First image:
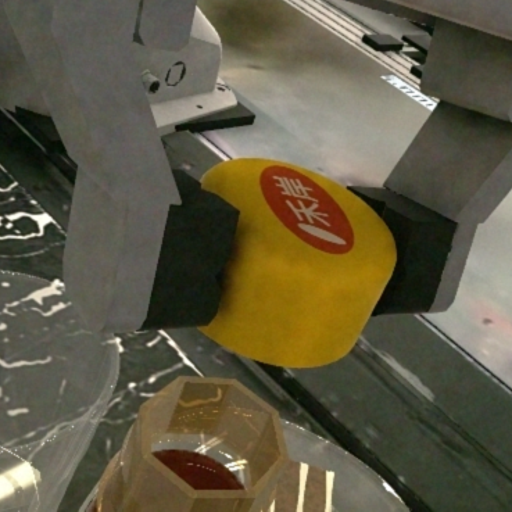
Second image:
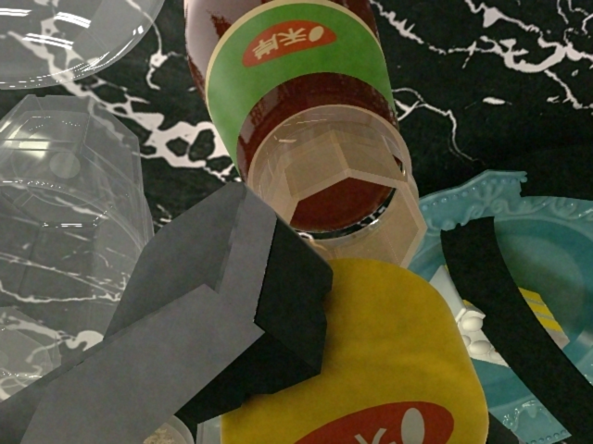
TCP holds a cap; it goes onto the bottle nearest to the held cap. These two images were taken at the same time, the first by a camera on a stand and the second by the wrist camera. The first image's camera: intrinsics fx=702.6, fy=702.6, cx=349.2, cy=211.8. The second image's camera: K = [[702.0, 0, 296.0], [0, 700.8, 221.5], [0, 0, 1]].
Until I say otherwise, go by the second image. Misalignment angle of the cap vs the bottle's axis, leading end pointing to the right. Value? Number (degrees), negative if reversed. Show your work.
Leading end at (340, 352)
10 mm back along its center line: (350, 408)
If it were straight, that would be at (356, 409)
The difference has a component of 5.2 px to the left
At about 8.27 px/mm, that's 5.2 / 8.27 = 0.6 mm
Its back end leans asin(0.6 / 10) = 3° that way, so its leading end points to the right
=> 3
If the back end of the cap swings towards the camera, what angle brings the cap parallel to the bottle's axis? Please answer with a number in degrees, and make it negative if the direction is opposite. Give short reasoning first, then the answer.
If it were straight, the cap would be seen about 45° from end-on
It's seen about 43° from end-on
Its back end leans 45 - 43 = 2° nearer to the camera, so its leading end points further from the camera
=> -2
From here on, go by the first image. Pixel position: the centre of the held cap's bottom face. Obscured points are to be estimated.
(265, 297)
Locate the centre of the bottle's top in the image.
(215, 432)
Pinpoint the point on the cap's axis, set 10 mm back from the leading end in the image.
(288, 245)
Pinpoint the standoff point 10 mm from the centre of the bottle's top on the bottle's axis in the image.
(233, 391)
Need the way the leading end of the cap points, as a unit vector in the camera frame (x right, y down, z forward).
[-0.39, 0.82, 0.41]
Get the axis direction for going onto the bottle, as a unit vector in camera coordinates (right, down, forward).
[-0.37, 0.80, 0.48]
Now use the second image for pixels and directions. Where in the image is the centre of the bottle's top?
(350, 237)
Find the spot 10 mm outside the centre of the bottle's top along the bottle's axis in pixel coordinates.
(363, 275)
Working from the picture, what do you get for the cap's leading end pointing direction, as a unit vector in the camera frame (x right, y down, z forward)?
[-0.06, -0.53, 0.85]
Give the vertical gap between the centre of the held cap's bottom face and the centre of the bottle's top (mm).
24.6 mm
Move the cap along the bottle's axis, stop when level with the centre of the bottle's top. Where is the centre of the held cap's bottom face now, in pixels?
(312, 246)
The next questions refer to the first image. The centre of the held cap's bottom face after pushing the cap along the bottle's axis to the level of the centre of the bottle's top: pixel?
(221, 403)
